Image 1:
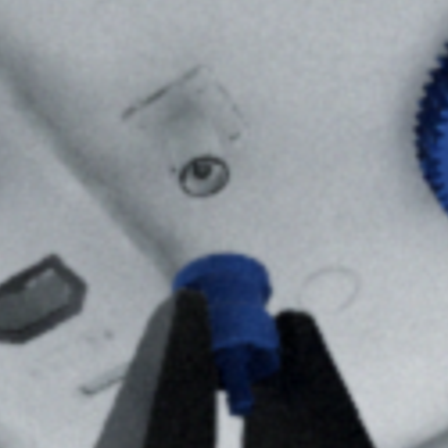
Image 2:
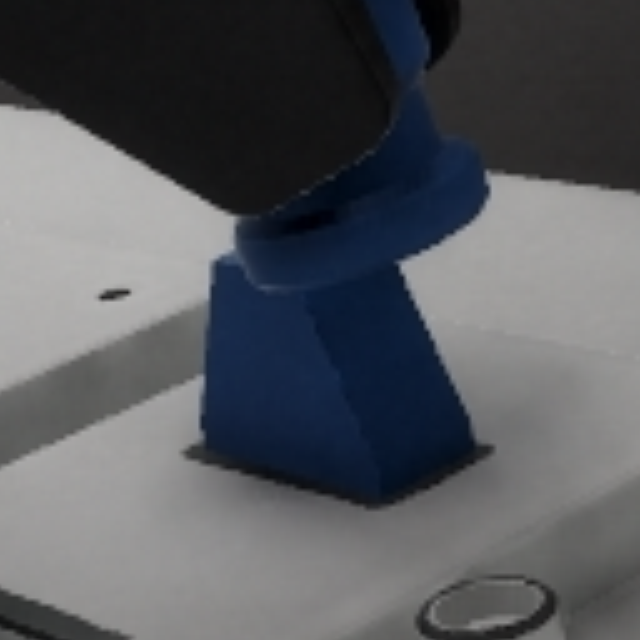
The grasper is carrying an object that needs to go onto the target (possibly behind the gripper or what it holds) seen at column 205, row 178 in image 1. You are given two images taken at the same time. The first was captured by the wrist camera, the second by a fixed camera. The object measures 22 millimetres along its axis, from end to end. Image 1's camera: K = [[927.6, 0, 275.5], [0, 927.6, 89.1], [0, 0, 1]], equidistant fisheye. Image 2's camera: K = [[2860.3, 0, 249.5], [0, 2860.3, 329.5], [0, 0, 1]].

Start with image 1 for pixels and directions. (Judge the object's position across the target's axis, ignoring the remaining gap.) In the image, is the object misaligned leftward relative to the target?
Yes

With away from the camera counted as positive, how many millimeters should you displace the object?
-2 mm

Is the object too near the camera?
No

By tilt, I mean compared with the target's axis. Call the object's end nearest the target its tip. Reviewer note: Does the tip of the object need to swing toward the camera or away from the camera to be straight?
The tip needs to swing 8° away from the camera.

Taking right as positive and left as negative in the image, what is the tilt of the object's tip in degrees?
6°

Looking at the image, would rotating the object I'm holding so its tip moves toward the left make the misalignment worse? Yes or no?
No

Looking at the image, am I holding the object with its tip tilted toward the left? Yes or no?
No
